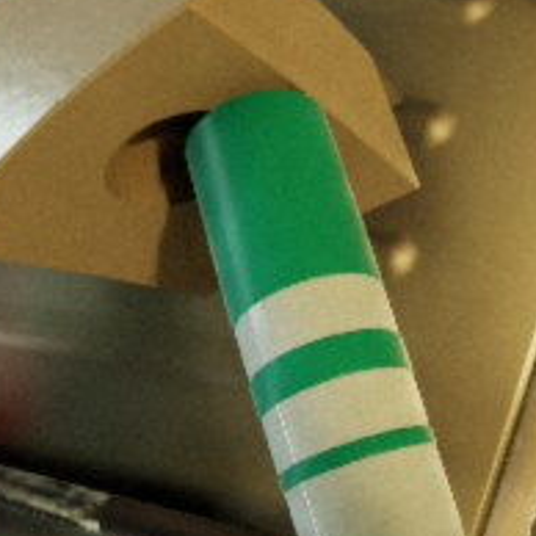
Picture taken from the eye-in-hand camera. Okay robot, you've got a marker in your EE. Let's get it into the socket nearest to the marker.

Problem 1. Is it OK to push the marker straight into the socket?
No. Shift the marker 7.6 mm left and 2.1 mm away from the camera. Then slide it straight in.
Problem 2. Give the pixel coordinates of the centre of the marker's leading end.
(254, 132)
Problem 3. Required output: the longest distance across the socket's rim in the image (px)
166 px
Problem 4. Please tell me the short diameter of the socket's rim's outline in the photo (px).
86 px
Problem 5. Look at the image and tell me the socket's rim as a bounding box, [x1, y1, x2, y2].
[104, 110, 264, 206]
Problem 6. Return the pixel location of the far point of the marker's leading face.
(260, 167)
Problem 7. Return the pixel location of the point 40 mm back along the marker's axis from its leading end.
(367, 492)
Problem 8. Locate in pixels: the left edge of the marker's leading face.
(185, 153)
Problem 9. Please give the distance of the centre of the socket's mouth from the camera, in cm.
7.6 cm
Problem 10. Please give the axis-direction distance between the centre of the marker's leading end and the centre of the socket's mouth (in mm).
0.3 mm
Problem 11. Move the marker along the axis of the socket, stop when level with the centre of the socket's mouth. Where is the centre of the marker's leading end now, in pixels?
(254, 130)
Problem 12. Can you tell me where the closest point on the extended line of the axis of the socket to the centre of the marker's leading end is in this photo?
(185, 163)
